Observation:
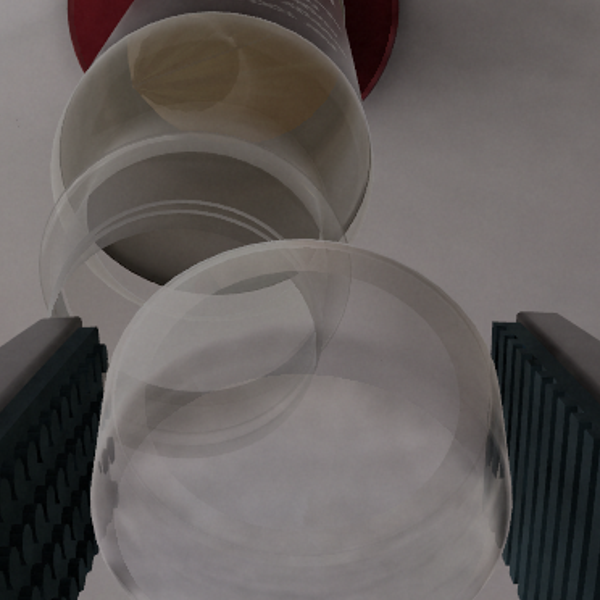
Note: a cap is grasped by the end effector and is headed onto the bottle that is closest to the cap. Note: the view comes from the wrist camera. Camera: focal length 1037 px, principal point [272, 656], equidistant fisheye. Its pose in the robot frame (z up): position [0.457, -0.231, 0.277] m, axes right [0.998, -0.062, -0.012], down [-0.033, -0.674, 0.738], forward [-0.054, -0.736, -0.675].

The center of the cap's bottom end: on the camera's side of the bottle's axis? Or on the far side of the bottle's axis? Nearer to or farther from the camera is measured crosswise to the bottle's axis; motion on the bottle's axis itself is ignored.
camera's side
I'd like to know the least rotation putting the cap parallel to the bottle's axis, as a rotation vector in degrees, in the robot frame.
[0, 1, 0]
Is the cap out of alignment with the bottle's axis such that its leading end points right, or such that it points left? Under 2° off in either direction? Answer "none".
none
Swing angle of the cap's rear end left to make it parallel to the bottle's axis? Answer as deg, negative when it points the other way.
-1
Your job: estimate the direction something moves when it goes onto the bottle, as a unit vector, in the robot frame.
[0.00, 0.00, -1.00]
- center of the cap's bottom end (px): [302, 411]
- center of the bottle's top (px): [183, 338]
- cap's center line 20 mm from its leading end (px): [300, 532]
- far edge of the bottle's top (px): [180, 450]
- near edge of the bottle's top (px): [188, 211]
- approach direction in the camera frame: [0.01, -0.74, 0.67]
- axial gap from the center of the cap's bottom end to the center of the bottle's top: 16 mm
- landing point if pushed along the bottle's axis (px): [300, 337]
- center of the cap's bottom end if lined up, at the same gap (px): [171, 412]
